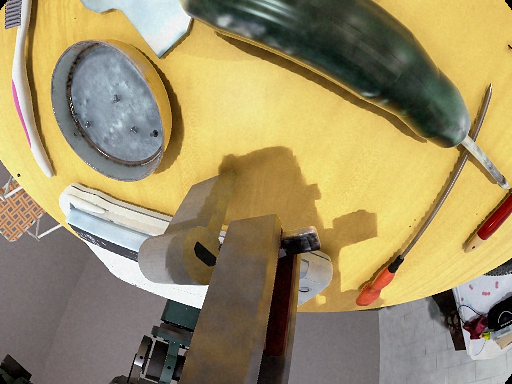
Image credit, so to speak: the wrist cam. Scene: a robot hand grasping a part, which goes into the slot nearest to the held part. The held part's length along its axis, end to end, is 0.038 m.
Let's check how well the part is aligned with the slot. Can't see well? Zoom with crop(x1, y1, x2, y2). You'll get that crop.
crop(170, 160, 320, 310)
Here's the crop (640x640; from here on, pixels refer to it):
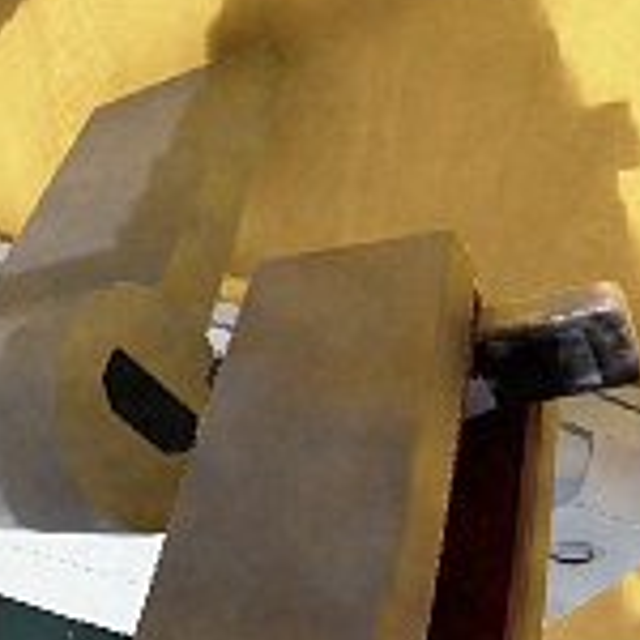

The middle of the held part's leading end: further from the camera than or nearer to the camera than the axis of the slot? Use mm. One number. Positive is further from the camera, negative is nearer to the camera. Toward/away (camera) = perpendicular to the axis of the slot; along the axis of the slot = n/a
4.3

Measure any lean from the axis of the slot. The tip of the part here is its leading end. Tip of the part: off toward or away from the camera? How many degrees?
Toward, 5.1°

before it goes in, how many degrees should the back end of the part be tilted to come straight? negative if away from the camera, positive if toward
+5.1°
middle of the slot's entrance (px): (150, 408)
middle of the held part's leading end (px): (233, 402)
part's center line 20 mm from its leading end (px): (431, 373)
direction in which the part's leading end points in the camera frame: [-0.90, 0.25, 0.37]
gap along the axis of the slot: 6.7 mm
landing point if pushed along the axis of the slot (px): (180, 408)
